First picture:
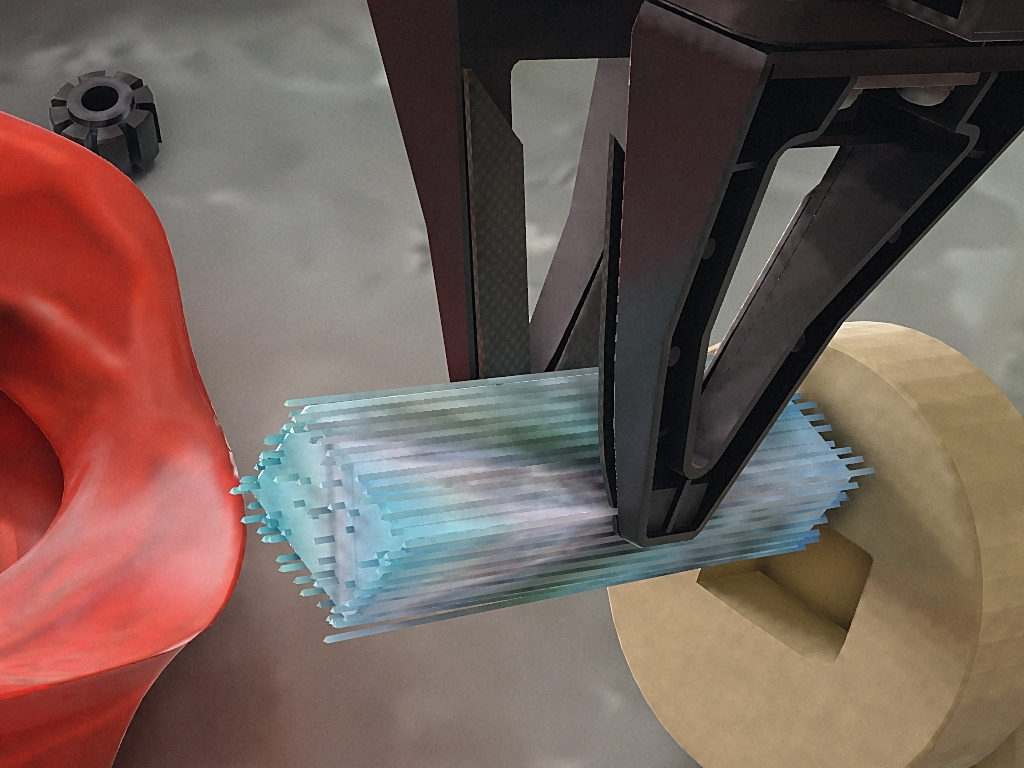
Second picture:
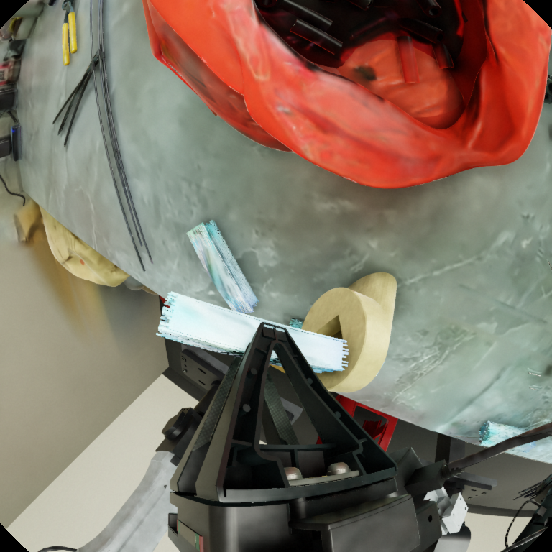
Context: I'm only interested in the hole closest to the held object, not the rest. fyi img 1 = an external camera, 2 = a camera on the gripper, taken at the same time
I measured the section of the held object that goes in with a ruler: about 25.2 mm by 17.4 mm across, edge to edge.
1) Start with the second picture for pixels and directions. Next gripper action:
Turn the held object 18 degrees counterclockwise, as seen from its rear end. Shift the held object 11.6 mm up in the image and 13.5 mm away from the camera. Then push it straight in.
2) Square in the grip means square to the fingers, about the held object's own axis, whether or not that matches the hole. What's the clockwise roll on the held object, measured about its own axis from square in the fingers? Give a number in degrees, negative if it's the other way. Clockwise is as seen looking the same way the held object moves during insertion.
23
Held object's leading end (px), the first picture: (792, 449)
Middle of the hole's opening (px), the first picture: (784, 570)
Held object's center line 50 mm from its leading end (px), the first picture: (562, 482)
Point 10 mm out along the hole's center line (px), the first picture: (740, 578)
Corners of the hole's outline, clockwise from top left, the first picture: (736, 465), (876, 556), (831, 676), (695, 583)
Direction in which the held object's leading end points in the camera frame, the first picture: [0.66, -0.08, 0.75]
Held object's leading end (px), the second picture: (333, 358)
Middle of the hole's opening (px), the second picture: (326, 337)
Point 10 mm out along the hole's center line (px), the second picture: (314, 334)
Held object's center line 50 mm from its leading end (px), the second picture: (257, 341)
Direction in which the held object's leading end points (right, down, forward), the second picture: [0.87, 0.32, 0.38]
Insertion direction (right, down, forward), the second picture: [0.87, 0.33, 0.38]
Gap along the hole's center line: 1.3 mm
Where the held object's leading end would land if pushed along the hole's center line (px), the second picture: (335, 358)
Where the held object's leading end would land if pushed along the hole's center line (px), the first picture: (798, 449)
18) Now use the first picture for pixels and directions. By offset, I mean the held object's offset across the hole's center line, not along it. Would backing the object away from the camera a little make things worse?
No
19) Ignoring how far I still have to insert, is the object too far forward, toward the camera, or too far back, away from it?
It's too far forward.
